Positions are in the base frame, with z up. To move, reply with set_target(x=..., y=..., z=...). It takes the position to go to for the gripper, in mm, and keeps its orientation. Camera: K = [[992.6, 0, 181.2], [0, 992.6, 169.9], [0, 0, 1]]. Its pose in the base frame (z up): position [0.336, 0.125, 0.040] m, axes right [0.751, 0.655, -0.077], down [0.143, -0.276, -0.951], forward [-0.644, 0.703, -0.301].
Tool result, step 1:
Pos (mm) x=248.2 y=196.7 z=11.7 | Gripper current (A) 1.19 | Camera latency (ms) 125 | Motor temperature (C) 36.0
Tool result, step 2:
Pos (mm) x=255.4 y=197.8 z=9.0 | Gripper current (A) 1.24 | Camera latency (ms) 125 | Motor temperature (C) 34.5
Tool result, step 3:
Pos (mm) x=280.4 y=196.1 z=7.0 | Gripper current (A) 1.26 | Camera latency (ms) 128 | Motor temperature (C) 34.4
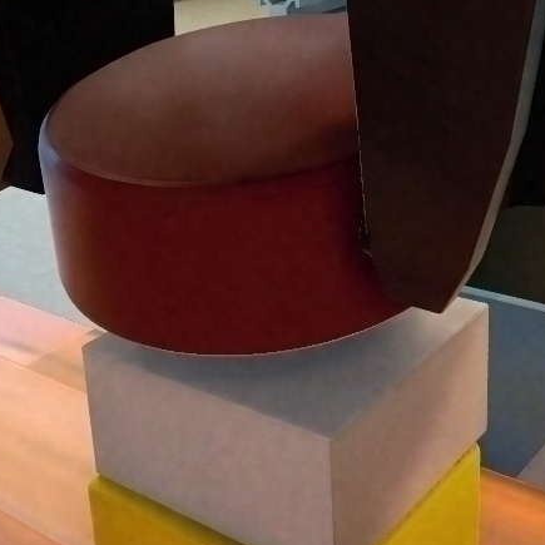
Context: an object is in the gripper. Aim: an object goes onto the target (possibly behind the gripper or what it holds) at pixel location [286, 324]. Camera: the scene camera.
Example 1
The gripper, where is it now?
x=280.4 y=196.1 z=7.0

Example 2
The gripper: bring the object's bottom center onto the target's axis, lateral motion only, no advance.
set_target(x=283.7, y=194.7, z=7.0)

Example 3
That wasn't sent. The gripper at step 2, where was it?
x=255.4 y=197.8 z=9.0
